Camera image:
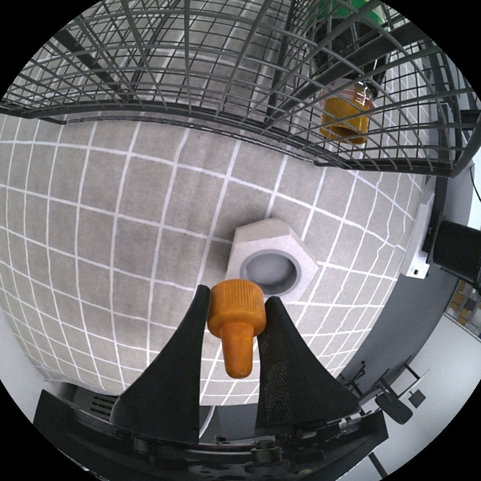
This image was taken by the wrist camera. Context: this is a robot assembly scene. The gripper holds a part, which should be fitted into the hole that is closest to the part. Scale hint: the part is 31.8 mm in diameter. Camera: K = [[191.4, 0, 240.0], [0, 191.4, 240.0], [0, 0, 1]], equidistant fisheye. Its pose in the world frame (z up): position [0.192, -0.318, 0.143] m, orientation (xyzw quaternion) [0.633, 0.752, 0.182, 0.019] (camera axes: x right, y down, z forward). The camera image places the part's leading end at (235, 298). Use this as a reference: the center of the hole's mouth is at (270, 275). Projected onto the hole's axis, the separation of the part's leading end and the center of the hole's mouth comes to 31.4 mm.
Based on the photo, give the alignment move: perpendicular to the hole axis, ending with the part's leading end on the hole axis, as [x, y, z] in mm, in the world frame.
[2.9, 20.0, 5.4]
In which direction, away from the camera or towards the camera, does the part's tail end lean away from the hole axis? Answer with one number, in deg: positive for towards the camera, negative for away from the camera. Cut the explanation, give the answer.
-3
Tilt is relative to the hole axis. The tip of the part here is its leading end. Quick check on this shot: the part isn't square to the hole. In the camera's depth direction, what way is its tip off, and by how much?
Toward the camera, 3°
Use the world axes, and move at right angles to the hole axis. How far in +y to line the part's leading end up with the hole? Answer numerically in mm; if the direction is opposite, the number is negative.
+20.0
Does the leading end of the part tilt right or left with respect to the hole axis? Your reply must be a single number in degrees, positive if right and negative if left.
-11
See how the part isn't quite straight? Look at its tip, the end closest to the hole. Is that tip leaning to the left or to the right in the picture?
Left
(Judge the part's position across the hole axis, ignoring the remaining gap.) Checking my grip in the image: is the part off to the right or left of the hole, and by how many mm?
Left, 20.1 mm
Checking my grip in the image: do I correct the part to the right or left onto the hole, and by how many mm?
Right, 20.1 mm
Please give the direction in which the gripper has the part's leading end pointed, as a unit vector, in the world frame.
[-0.26, 0.09, -0.96]
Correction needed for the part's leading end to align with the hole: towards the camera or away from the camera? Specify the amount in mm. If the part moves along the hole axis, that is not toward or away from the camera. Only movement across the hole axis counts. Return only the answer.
5.6 mm away
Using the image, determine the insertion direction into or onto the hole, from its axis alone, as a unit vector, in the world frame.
[-0.25, 0.29, -0.93]
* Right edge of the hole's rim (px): (296, 278)
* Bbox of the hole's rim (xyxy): [244, 253, 297, 294]
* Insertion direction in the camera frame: [0.14, -0.47, 0.87]
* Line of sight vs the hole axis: 39°
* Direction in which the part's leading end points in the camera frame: [-0.06, -0.52, 0.85]
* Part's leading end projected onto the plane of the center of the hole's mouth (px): (242, 266)
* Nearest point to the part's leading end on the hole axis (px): (269, 309)
